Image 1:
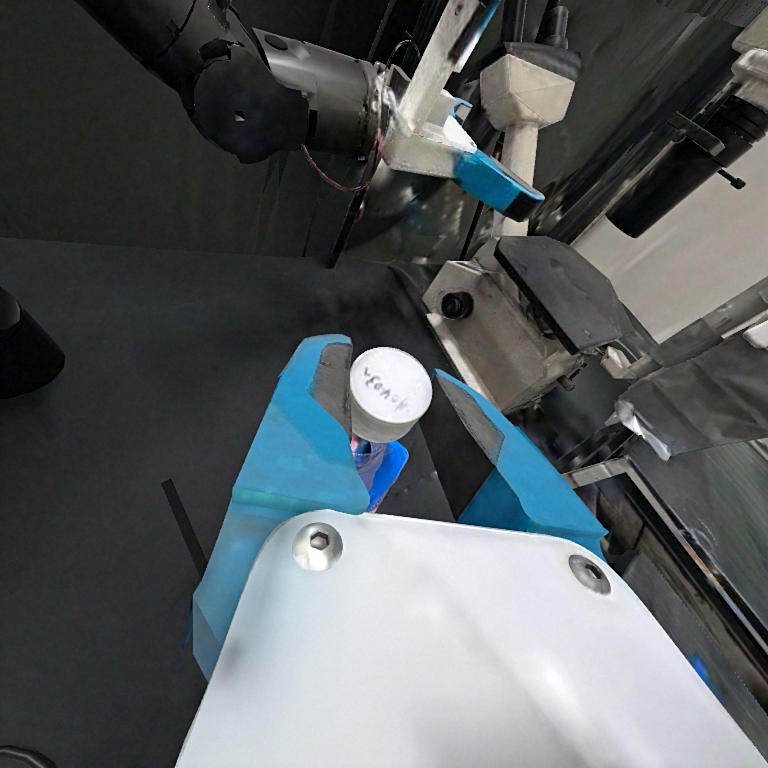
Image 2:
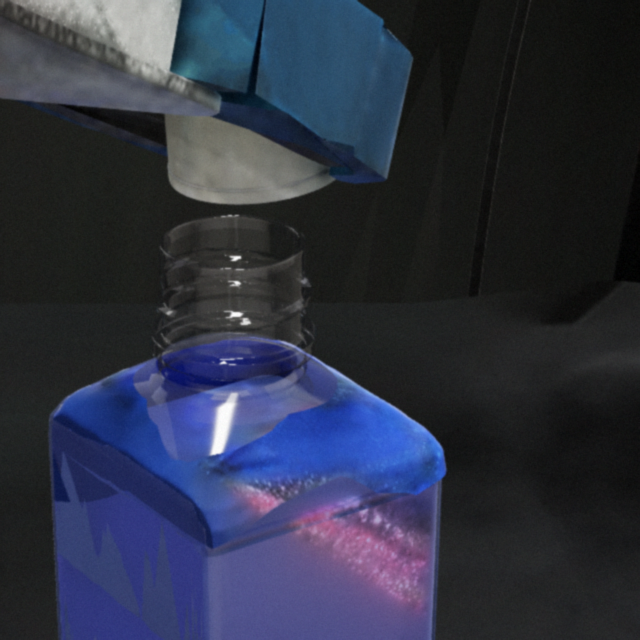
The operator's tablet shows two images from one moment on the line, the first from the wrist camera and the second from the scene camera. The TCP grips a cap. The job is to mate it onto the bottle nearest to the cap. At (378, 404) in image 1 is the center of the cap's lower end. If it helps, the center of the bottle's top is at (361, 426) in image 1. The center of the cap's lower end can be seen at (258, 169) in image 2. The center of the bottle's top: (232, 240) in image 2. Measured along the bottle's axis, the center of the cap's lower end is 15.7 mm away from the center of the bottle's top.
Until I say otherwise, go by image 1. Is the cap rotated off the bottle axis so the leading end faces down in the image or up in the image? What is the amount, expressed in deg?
3 degrees up

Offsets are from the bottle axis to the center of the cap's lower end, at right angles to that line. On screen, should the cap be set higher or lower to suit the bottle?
lower

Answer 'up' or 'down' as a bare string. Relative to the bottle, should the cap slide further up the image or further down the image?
down

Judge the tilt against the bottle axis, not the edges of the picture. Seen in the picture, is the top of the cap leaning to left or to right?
left

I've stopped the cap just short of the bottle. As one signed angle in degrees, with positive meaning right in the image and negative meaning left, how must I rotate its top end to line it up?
5°
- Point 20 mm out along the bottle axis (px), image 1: (373, 410)
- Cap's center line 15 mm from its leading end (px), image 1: (387, 391)
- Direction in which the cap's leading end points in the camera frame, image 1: [-0.28, 0.47, 0.84]
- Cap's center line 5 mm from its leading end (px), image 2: (256, 148)
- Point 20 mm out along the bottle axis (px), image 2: (231, 157)
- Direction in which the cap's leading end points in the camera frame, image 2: [0.09, 0.90, 0.44]
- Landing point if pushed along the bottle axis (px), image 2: (258, 233)
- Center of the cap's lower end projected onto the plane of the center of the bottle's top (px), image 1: (369, 416)
